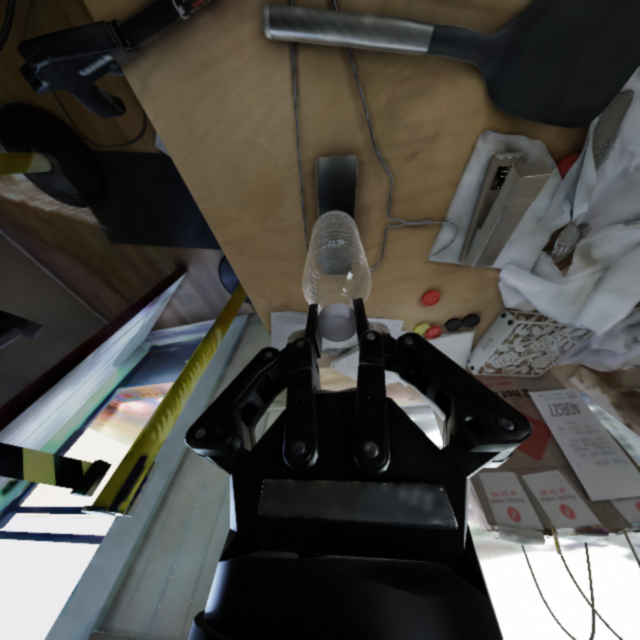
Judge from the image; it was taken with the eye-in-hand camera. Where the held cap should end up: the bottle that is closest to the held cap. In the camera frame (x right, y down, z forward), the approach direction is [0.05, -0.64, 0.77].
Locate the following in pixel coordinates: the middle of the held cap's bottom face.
[337, 318]
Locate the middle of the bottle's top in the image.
[336, 308]
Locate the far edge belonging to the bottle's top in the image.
[337, 322]
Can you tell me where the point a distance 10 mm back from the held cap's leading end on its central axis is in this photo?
[337, 327]
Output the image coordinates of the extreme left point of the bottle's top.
[319, 309]
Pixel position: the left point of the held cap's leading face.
[318, 319]
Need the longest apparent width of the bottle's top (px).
36 px
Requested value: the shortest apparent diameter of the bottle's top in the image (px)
28 px
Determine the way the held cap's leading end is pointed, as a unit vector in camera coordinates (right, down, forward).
[0.05, -0.65, 0.76]
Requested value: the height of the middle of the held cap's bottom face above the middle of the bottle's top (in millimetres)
10.1 mm
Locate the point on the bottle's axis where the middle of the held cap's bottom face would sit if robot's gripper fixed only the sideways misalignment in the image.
[337, 316]
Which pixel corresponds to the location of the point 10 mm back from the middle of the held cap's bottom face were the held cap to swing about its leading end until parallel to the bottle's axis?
[337, 327]
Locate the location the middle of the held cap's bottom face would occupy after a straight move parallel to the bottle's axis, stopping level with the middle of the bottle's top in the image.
[337, 310]
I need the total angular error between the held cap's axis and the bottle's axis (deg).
1°
